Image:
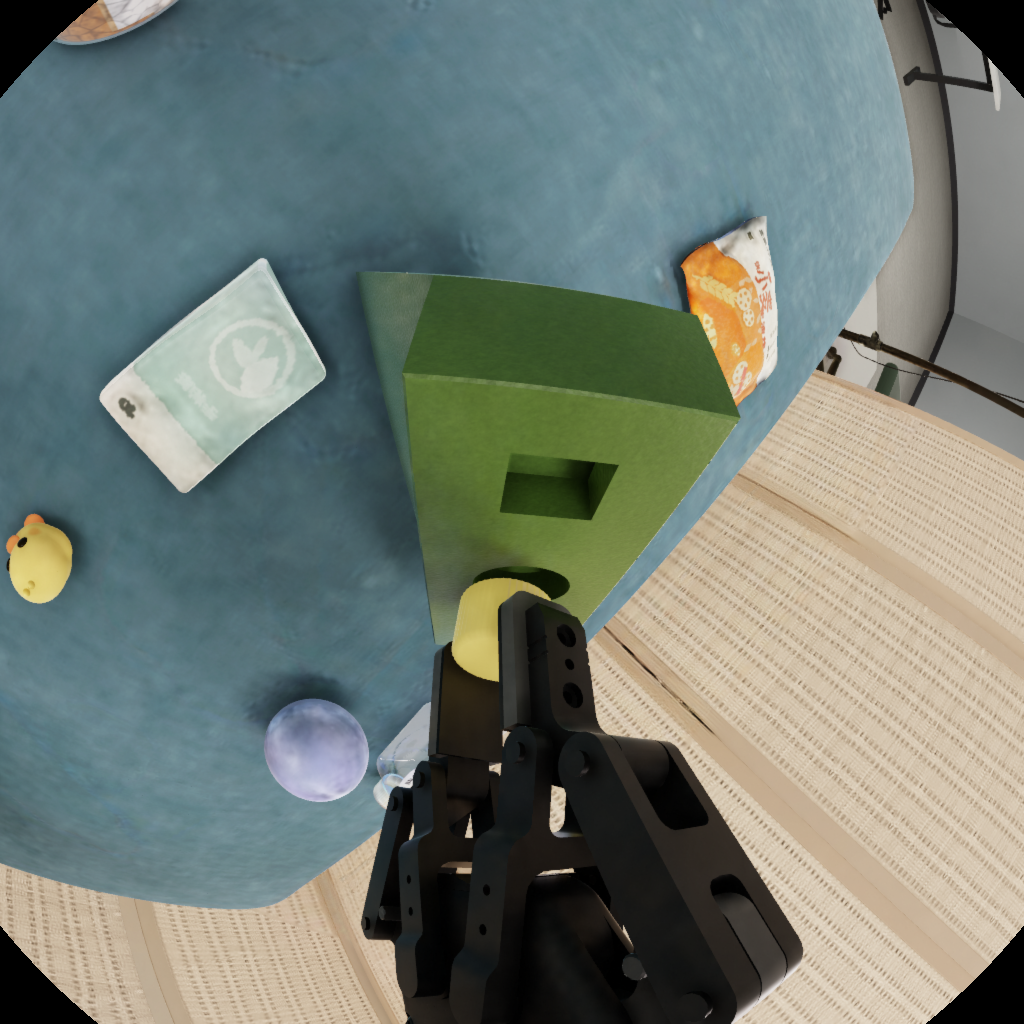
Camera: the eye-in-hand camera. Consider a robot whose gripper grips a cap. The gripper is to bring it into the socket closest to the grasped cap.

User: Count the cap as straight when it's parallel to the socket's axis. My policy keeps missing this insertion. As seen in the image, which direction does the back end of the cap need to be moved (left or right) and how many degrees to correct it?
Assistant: Right, 3.4 degrees

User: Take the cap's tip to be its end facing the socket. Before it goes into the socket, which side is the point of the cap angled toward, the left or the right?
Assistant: It's angled toward the right.

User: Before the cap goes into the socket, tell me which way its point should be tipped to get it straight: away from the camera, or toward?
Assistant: Toward

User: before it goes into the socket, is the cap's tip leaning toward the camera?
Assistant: no

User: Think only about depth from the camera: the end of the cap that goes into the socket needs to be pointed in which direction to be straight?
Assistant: Toward the camera

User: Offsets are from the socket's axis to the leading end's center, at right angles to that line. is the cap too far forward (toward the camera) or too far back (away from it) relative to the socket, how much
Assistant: too far back, 3 mm

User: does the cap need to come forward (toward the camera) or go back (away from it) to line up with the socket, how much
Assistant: forward, 3 mm

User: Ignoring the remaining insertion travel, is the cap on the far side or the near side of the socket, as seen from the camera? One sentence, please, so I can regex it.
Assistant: It is on the far side.

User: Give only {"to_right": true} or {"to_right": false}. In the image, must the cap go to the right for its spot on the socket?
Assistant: {"to_right": true}

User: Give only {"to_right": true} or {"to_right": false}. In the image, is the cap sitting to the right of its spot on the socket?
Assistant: {"to_right": false}
